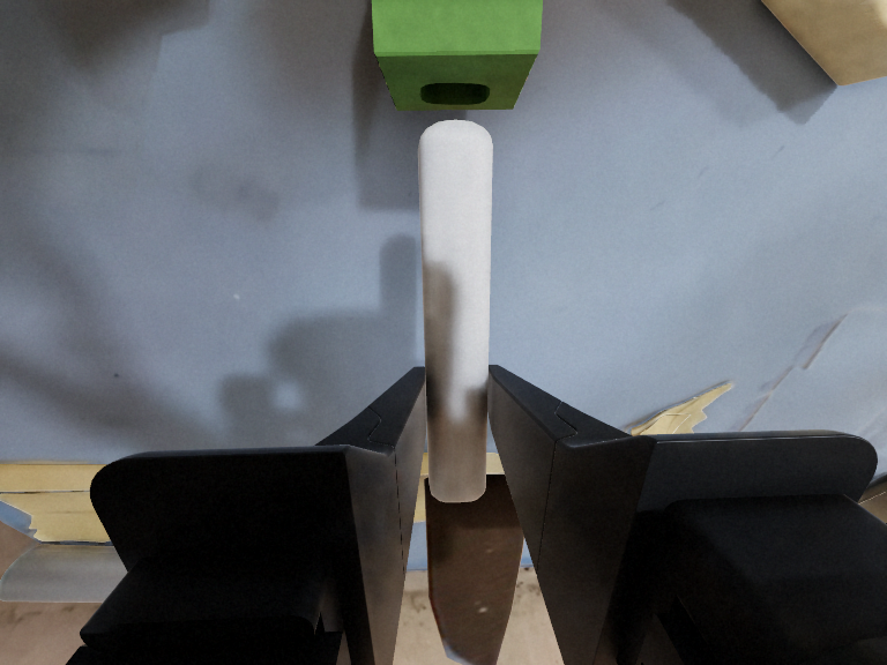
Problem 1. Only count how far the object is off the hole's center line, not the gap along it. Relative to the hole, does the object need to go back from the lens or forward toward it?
Back from the lens, 14.1 mm.
